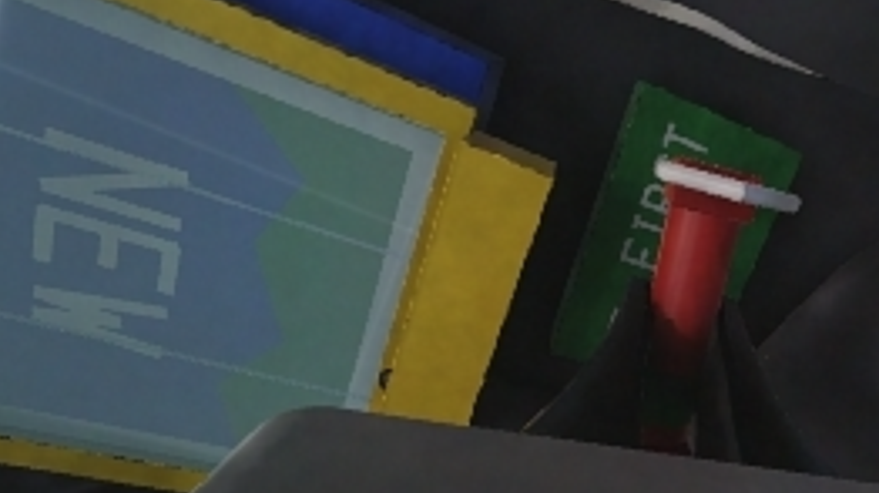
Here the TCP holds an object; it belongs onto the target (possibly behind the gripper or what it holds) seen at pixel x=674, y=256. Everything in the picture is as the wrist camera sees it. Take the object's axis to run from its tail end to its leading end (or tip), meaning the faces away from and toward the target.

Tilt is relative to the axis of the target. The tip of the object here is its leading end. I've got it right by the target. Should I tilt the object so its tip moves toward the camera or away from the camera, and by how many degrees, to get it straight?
Tip toward the camera, 9°

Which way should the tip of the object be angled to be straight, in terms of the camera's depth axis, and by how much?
Toward the camera, 9°

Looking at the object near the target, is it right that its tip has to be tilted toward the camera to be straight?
Yes

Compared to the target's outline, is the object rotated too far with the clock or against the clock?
against

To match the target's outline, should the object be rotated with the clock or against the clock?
with

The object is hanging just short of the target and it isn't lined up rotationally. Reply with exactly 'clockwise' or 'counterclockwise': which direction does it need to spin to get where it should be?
clockwise

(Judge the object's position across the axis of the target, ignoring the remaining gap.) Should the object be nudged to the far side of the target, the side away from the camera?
No

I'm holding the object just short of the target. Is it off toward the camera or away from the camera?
It's off away from the camera.

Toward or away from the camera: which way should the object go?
Toward the camera

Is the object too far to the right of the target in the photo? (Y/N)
N
